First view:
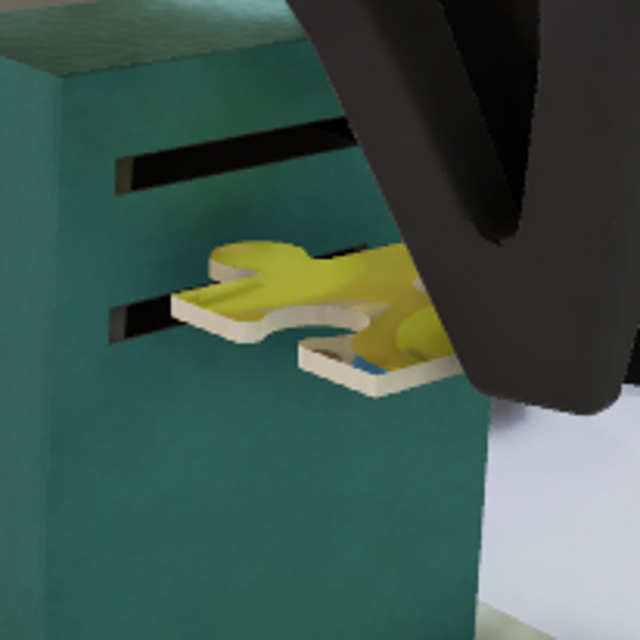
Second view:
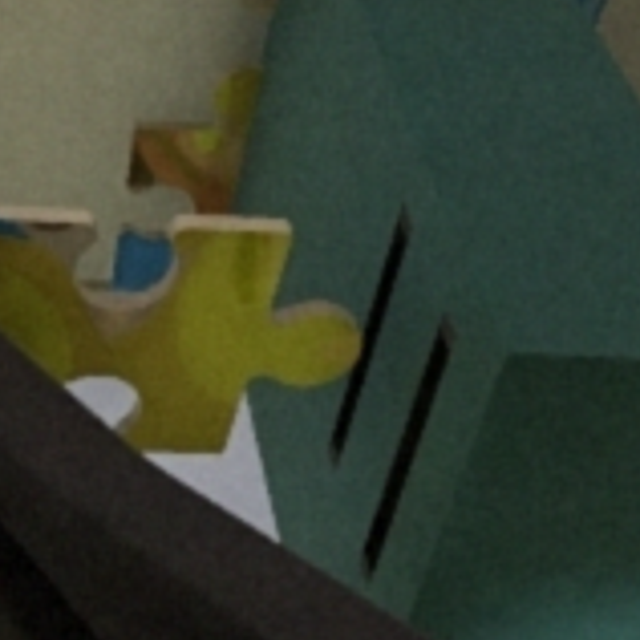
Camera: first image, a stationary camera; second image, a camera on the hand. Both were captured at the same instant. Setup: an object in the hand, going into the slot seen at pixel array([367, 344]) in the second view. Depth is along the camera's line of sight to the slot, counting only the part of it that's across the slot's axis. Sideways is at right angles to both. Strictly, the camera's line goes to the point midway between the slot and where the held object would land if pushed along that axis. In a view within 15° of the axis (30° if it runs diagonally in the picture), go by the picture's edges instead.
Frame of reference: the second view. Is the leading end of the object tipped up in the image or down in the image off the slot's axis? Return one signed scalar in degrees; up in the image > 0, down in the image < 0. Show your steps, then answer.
Leading end at (357, 345)
30 mm back along its center line: (55, 335)
If it were straight, that would be at (51, 331)
The difference has a component of 3.4 px down in the image
At about 10.65 px/mm, that's 3.4 / 10.65 = 0.3 mm
Its tail end leans asin(0.3 / 30) = 1° that way, so its leading end points up in the image
Final answer: 1

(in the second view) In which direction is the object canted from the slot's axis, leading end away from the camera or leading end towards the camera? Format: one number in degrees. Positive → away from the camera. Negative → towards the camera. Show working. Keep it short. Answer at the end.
If it were straight, the object would be seen about 72° from end-on
It's seen about 68° from end-on
Its tail end leans 72 - 68 = 4° towards the camera, so its leading end points away from the camera
Final answer: 4

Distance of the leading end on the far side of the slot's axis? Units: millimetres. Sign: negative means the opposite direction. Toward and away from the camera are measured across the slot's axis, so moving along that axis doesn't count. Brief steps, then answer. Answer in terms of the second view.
The second view: leading end at (357, 345), slot at (367, 344)
The first view: leading end at (229, 253), slot at (245, 291)
Let g be the gap along the axis, d the offset away from the second view's camera, and s the offset downward in the second view
s ≈ 0.1 mm
In the second view it looks 1.0 mm out along the axis: 0.95 g + 0.31 d = 1.0
In the first view it looks -3.0 mm out along the axis: 0.7 g + 0.68 d + 0.22 s = -3.0
Solving: g = 3.8 mm, d = -8.3 mm
Final answer: -8.3

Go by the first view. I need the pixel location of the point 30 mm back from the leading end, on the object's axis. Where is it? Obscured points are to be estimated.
(428, 325)

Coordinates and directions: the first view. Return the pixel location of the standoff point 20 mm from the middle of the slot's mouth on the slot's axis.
(375, 347)

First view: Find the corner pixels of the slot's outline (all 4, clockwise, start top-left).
(126, 306), (354, 248), (353, 277), (124, 338)

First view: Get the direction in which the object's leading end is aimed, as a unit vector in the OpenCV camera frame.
[-0.71, -0.11, 0.69]

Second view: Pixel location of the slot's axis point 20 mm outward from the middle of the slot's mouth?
(175, 335)

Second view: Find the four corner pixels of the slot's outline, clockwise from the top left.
(398, 218), (407, 241), (338, 461), (332, 437)

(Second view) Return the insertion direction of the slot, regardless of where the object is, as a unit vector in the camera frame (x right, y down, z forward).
[0.99, 0.06, 0.08]

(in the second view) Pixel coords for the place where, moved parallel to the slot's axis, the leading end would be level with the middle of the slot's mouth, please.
(395, 347)

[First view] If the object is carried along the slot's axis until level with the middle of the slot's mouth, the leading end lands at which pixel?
(205, 243)

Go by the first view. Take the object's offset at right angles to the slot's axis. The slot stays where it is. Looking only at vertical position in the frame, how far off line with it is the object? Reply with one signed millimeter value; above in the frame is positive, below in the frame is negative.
+2.8 mm
